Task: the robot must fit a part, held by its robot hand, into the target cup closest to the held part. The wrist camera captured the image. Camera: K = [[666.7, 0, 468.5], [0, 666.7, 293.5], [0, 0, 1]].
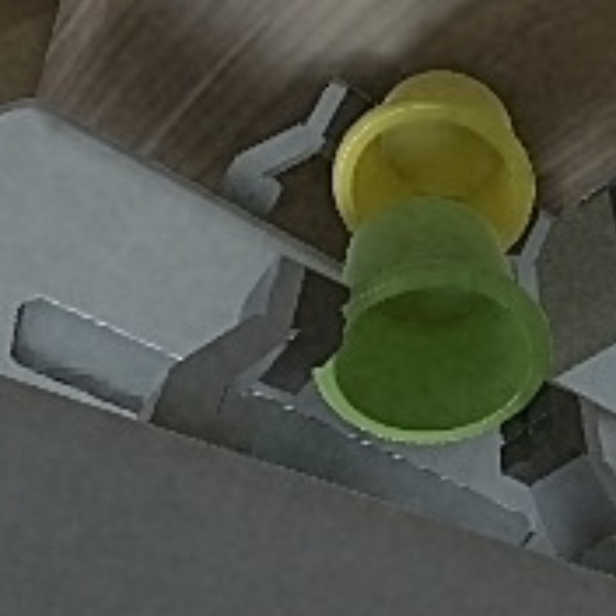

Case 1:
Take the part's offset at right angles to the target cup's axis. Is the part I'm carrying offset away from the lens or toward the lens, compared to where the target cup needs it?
It's offset away from the lens.
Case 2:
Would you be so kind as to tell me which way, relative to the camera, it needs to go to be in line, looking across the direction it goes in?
Toward the camera
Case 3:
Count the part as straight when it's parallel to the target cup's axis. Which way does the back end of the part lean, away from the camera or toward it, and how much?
Toward the camera, 3 degrees.
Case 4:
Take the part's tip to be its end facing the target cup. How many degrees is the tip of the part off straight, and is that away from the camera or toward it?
3°, away from the camera
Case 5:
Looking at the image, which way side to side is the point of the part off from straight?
Left
